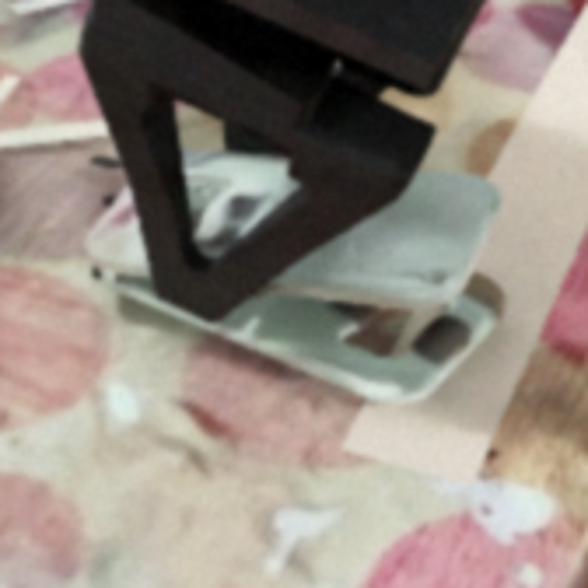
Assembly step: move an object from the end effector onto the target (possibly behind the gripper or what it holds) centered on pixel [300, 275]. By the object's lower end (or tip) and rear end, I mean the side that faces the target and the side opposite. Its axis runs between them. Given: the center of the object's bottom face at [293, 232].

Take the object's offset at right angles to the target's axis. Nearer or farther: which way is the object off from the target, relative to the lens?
Nearer

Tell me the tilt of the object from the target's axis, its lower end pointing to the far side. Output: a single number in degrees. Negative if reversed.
-3

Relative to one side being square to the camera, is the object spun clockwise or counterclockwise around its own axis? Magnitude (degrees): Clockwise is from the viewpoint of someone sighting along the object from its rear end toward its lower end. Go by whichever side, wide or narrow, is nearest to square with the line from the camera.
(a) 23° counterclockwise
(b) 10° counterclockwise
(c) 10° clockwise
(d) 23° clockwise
d

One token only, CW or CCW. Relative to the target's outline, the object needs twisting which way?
CW

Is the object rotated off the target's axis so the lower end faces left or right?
right

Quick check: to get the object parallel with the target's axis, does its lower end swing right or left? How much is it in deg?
7° left
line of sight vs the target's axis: 55°
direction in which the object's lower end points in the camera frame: [0.15, 0.93, 0.33]

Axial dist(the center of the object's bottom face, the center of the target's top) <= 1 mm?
no
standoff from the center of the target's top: 15.0 mm
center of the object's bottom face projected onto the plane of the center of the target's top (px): [292, 289]
